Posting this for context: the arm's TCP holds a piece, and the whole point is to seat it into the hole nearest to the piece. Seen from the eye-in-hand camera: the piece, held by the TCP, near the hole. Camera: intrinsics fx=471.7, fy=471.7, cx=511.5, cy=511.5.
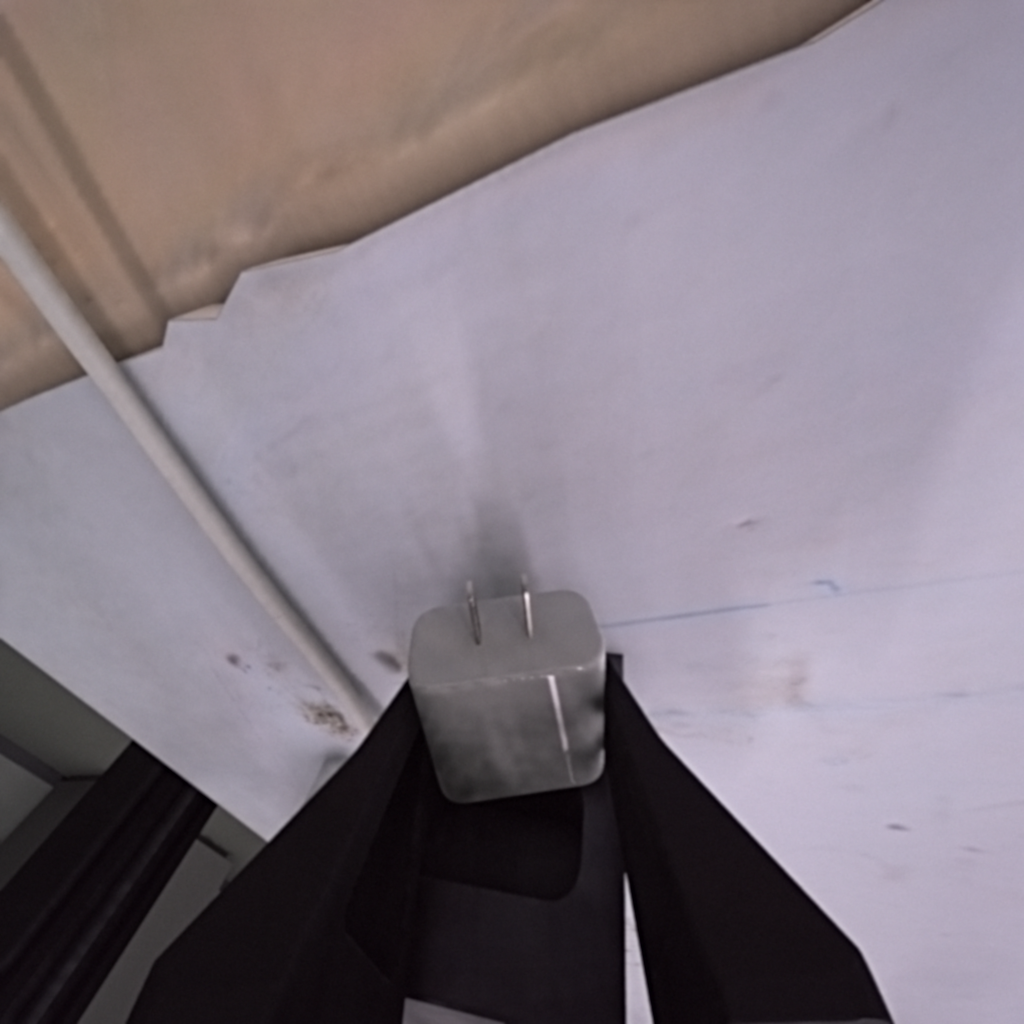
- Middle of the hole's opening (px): (489,818)
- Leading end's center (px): (520,751)
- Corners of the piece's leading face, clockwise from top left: (443,722), (585,702), (608,784), (441,810)
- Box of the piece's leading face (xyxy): [441, 702, 608, 810]
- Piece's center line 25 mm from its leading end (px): (512,695)
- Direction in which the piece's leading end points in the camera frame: [0.09, 0.86, 0.50]
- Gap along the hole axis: 3 mm
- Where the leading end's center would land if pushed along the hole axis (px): (520,756)
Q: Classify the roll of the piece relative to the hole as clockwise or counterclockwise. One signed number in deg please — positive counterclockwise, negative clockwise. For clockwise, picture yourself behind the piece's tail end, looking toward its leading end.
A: 17
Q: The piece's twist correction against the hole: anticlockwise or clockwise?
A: The twist correction is clockwise.
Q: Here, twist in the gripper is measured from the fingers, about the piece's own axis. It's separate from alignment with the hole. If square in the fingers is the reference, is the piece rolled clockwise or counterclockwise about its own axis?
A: Counterclockwise
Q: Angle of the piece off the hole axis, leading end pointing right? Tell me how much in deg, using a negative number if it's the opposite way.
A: 0
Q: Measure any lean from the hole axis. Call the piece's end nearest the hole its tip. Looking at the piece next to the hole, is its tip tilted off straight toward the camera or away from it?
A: Its tip is tilted off toward the camera.
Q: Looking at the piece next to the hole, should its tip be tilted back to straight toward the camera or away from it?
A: Its tip should be tilted back away from the camera.
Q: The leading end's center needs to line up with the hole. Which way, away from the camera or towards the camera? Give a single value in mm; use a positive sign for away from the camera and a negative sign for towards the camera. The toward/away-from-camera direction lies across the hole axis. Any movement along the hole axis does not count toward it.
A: -15
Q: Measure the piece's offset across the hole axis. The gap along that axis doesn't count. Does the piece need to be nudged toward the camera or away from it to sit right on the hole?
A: Toward it
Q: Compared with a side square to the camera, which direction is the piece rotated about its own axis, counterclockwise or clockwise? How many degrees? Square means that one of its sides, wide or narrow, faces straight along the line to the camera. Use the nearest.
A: 1° clockwise
